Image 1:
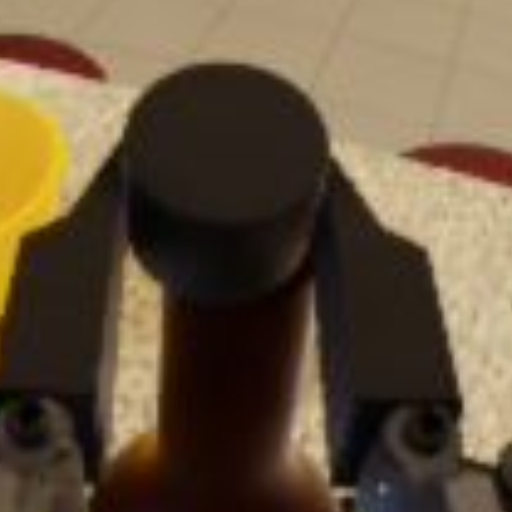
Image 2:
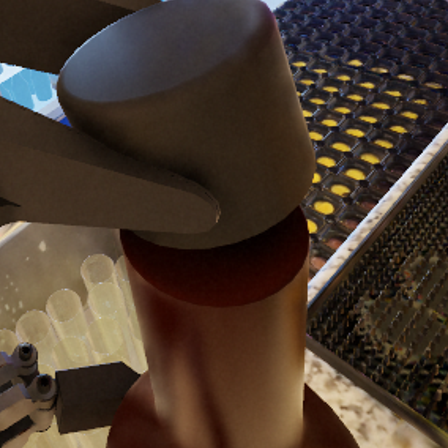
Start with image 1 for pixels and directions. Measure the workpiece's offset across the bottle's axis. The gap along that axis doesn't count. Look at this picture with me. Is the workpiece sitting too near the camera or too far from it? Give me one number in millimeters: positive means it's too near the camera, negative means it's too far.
+2.0 mm

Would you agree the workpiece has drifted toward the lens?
Yes

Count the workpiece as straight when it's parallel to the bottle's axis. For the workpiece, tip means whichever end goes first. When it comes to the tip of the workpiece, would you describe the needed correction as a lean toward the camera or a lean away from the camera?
Toward

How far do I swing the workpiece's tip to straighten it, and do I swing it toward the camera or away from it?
14°, toward the camera

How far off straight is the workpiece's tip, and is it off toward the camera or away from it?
14°, away from the camera

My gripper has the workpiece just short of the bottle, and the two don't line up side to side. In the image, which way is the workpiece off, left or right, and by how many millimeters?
Left, 4.7 mm

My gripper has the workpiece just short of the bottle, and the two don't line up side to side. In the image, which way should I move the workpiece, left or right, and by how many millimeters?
Right, 4.7 mm

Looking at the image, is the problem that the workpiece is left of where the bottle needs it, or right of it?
It's left of it.
